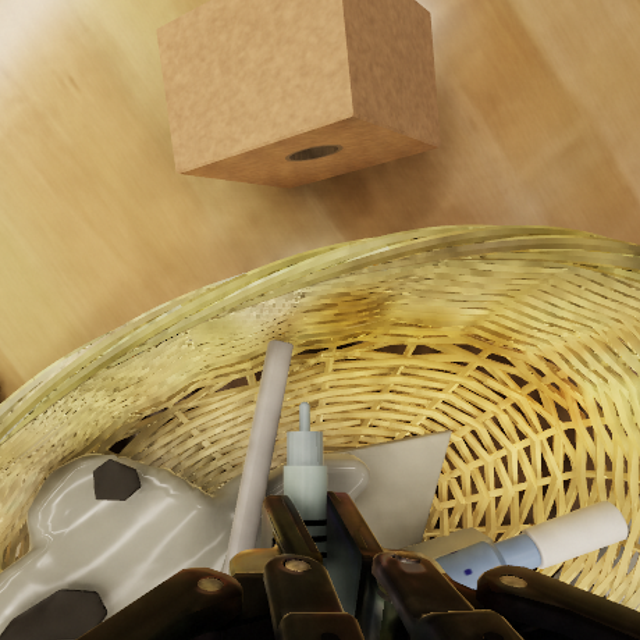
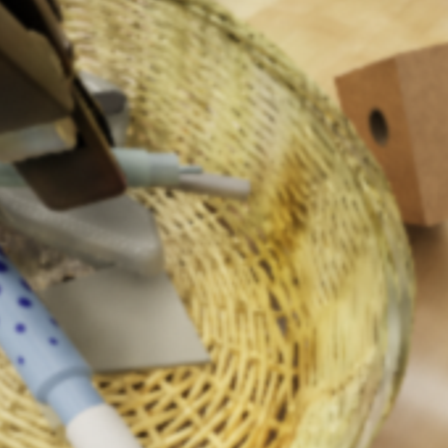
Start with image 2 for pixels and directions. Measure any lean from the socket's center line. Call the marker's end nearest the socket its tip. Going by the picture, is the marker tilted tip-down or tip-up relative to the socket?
tip-down

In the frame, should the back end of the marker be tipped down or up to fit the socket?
down

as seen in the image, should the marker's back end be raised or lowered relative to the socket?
it should be lowered.

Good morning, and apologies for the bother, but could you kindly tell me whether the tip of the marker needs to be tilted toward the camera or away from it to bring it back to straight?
Toward

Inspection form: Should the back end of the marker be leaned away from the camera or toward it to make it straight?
The back end should be leaned 3° away from the camera.

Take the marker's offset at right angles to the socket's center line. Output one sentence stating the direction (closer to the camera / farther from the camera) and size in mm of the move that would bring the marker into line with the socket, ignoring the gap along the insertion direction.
Move it 9.5 mm closer to the camera.

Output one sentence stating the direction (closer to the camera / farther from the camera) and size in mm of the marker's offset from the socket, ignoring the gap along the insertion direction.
The marker is 9.5 mm farther from the camera.

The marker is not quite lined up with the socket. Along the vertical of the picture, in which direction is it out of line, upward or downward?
Upward
